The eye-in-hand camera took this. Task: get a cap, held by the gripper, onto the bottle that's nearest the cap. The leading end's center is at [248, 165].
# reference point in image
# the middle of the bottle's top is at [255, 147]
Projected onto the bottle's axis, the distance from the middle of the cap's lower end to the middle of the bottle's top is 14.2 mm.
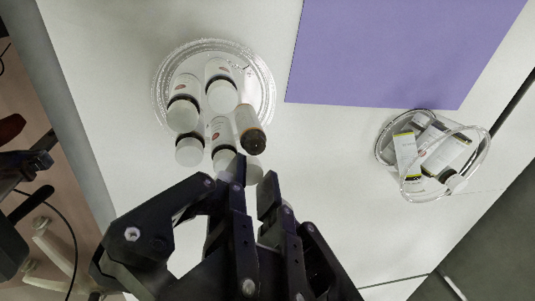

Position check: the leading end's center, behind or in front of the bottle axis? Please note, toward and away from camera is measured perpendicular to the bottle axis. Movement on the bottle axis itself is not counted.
behind

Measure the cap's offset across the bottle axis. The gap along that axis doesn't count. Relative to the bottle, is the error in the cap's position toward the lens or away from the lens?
Away from the lens
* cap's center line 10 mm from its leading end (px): [249, 172]
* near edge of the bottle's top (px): [253, 138]
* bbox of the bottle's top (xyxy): [244, 137, 265, 155]
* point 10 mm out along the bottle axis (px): [257, 153]
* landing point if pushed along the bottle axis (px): [245, 155]
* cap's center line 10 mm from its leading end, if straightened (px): [250, 173]
